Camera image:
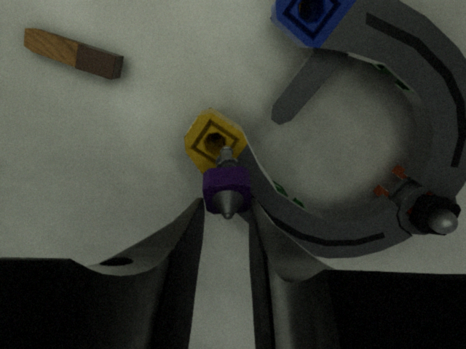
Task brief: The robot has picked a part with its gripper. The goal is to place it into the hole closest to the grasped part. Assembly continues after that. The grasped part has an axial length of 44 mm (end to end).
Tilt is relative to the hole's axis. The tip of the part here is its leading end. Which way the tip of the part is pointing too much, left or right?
It points too much to the left.
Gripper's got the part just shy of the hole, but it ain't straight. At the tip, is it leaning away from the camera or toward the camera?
Toward
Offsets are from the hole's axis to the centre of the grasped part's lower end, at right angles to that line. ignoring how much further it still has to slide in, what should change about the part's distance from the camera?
make it farther
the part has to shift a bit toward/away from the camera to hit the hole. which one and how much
away, 1 mm
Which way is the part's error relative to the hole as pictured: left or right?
Right
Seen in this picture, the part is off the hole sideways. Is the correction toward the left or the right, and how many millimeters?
Toward the left, 6 mm
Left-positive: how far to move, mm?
6 mm
